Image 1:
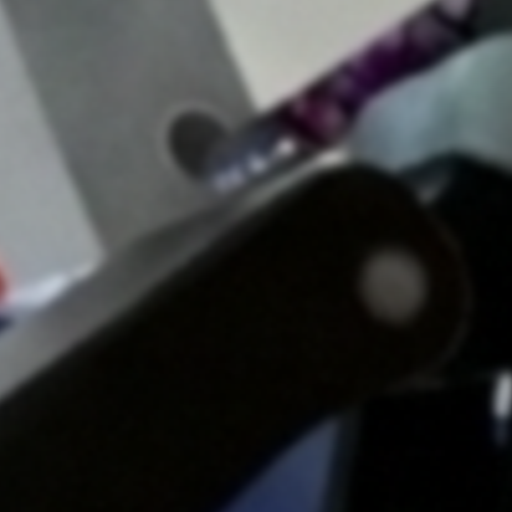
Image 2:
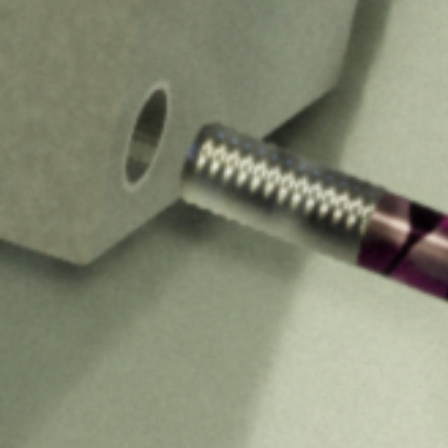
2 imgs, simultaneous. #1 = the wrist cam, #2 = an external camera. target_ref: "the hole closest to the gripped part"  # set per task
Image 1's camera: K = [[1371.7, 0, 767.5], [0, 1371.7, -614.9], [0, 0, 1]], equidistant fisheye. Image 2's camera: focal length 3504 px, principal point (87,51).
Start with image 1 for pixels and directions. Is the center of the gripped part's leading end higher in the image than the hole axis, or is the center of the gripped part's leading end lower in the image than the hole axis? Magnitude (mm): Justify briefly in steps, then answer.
Leading end at (230,172), hole at (200,144)
Gap along the axis ≈ 6.6 mm
Pushed straight in, it lands at (209,181)
Its miss has a component of 37.2 px down in the image
Scale that way ≈ 7.6 px/mm
Offset = 37.2 / 7.6 = 4.9 mm
Answer: 4.9 mm lower
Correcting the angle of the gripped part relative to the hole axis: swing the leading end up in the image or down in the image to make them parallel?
up
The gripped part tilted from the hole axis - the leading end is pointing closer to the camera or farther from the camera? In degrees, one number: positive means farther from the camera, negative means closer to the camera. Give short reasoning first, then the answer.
If it were straight, the gripped part would be seen about 29° from end-on
It's seen about 35° from end-on
Its tail end leans 35 - 29 = 6° farther from the camera, so its leading end points closer to the camera
Answer: -6
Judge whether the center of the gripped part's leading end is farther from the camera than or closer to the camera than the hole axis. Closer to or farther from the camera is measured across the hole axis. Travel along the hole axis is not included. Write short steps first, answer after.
Image 1: leading end at (230,172), hole at (200,144)
Image 2: leading end at (192,158), hole at (146,136)
Let g be the gap along the axis, d the offset away from image 1's camera, and s the offset downward in image 1
s ≈ 4.9 mm
In image 1 it looks 1.8 mm out along the axis: 0.47 g + 0.88 d - 0.02 s = 1.8
In image 2 it looks 4.8 mm out along the axis: 0.96 g + 0.12 d - 0.27 s = 4.8
Solving: g = 6.5 mm, d = -1.3 mm
Answer: closer
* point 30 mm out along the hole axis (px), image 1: (306,93)
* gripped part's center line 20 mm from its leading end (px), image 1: (309,123)
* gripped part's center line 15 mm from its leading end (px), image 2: (336,215)
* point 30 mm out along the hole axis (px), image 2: (432,227)
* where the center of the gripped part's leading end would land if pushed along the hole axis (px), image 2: (130,138)
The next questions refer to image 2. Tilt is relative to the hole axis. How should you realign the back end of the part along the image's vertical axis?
Tilt it up
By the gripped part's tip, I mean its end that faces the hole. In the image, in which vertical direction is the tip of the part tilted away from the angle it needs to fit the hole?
Up
